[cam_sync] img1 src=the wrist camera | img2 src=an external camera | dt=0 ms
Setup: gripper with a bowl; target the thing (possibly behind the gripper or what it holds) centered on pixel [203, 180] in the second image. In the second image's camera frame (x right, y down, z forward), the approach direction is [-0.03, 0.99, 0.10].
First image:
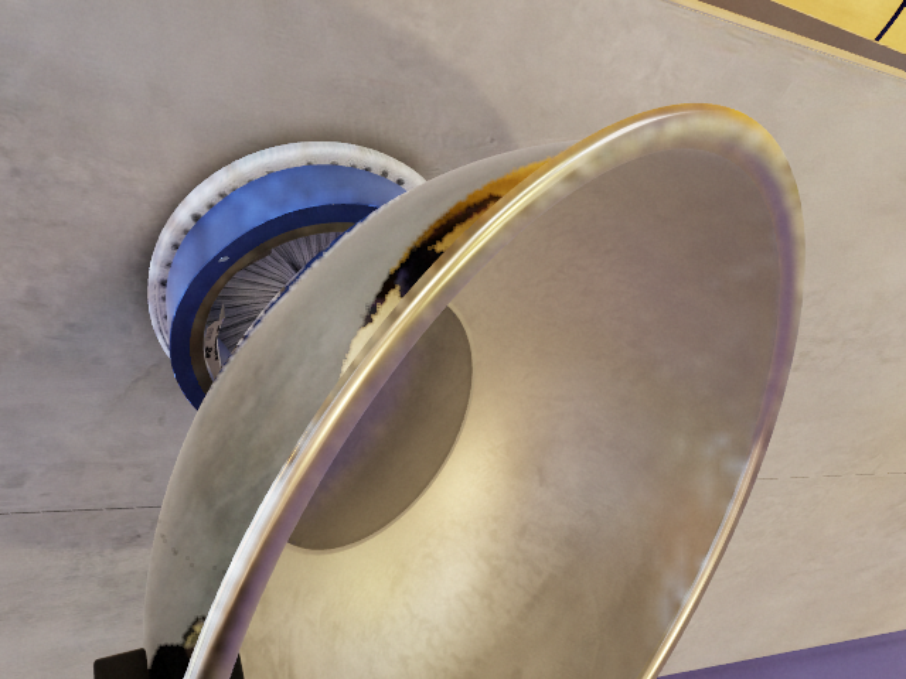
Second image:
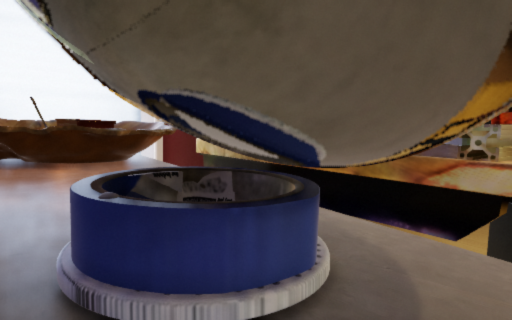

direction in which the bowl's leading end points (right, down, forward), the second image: [-0.45, 0.85, 0.26]
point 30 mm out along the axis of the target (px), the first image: (358,407)
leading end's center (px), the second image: (197,104)
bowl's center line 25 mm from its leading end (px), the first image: (434,463)
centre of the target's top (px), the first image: (335,342)

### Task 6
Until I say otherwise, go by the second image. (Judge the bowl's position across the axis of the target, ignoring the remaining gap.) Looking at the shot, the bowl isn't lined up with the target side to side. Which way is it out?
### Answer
Left

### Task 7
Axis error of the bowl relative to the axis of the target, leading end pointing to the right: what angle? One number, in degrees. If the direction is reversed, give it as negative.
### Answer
-23

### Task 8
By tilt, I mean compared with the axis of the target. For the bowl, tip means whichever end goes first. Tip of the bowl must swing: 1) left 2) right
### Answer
2
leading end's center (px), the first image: (373,422)
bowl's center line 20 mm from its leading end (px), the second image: (220,54)
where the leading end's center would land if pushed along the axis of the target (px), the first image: (350,358)

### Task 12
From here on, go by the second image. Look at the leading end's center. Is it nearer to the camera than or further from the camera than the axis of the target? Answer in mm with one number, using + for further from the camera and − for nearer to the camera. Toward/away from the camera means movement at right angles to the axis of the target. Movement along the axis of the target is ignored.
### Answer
-8.2

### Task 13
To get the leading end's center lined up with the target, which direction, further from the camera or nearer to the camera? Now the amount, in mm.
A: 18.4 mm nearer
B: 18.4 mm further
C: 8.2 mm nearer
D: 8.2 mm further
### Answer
D
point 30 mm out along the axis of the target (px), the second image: (204,105)

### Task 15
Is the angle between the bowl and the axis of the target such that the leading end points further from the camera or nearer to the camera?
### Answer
further
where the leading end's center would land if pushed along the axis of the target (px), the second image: (196,184)
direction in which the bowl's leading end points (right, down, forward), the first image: [-0.71, -0.35, 0.61]

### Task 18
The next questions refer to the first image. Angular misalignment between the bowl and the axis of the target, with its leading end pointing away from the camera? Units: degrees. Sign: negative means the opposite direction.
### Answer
+3

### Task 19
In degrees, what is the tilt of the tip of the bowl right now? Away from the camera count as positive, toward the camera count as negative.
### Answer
+3°
